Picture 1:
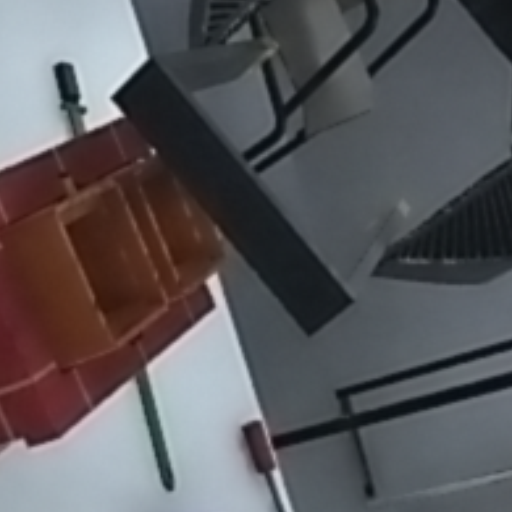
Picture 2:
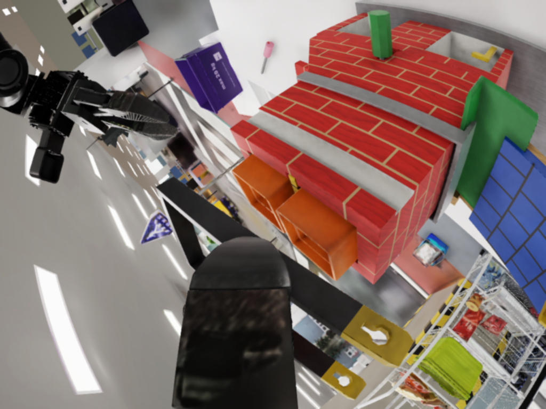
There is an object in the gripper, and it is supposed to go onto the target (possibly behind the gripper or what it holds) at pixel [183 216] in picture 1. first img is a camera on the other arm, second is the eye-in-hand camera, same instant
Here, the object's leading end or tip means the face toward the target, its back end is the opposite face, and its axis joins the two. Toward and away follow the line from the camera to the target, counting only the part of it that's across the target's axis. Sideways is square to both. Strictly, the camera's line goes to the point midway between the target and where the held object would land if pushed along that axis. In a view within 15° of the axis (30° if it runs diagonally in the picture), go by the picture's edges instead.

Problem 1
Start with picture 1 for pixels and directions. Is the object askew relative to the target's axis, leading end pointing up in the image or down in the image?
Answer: down
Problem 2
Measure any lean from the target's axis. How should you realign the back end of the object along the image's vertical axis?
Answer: Tilt it down
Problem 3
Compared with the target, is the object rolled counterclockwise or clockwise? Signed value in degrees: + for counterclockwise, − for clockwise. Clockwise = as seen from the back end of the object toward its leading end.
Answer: 0
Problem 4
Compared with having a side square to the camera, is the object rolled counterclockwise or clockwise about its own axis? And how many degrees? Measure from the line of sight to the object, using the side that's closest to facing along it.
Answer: 2 deg clockwise
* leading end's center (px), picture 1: (269, 178)
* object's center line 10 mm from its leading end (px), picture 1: (295, 154)
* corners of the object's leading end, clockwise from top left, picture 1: (109, 98), (241, 65), (378, 233), (308, 338)
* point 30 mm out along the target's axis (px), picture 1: (269, 180)
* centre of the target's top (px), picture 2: (306, 247)
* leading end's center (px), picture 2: (265, 283)
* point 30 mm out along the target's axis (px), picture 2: (267, 283)
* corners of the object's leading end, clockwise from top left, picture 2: (173, 176), (417, 336), (366, 383), (200, 253)
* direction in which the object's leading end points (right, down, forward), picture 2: [0.68, -0.50, 0.54]
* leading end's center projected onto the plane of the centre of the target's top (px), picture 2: (306, 246)
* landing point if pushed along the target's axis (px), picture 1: (182, 215)
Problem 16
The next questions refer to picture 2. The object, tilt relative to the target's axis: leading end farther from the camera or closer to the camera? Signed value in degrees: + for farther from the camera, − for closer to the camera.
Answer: 21
